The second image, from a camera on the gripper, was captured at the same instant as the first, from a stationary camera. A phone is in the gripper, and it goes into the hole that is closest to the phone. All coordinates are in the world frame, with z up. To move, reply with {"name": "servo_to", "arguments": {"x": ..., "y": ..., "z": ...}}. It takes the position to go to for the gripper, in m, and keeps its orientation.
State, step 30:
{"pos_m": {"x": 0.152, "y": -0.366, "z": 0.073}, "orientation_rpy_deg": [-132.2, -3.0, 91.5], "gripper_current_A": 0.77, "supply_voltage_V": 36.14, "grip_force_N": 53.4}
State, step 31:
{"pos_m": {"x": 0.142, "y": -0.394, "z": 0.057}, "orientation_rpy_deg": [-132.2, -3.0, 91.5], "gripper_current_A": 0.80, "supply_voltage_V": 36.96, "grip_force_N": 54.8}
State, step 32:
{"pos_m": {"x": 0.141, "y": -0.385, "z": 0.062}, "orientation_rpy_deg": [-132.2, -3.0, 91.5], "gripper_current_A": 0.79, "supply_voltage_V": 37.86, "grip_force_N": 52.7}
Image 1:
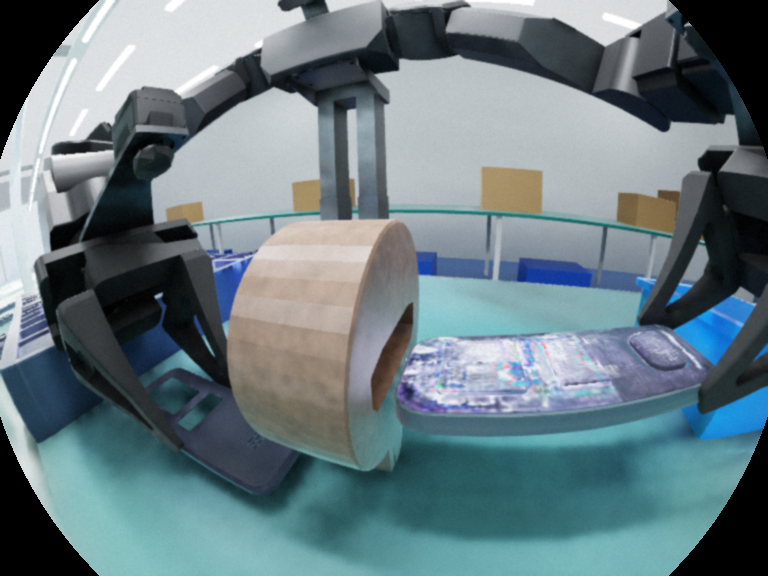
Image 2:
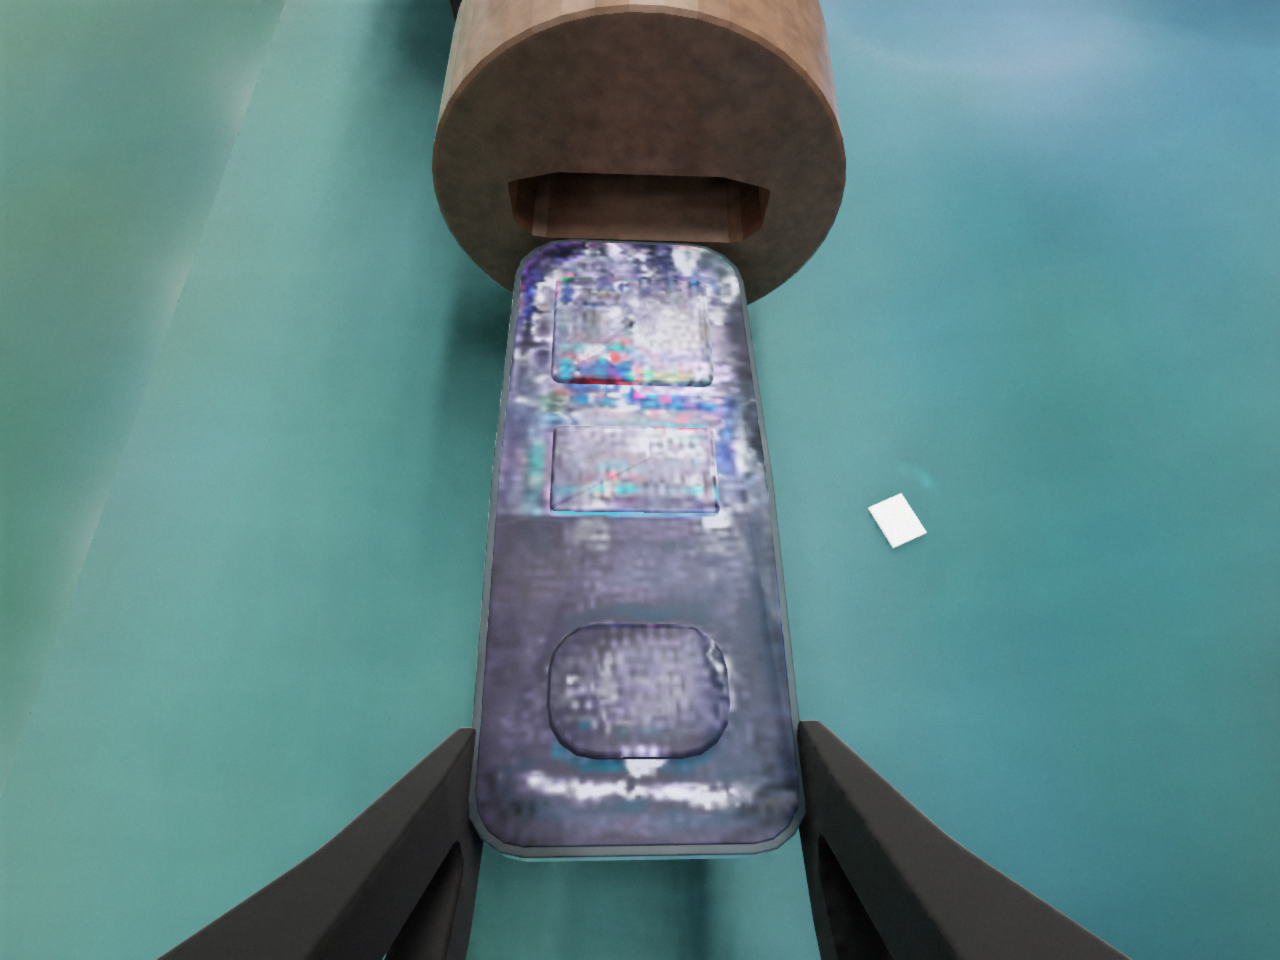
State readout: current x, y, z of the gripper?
{"x": 0.141, "y": -0.385, "z": 0.062}
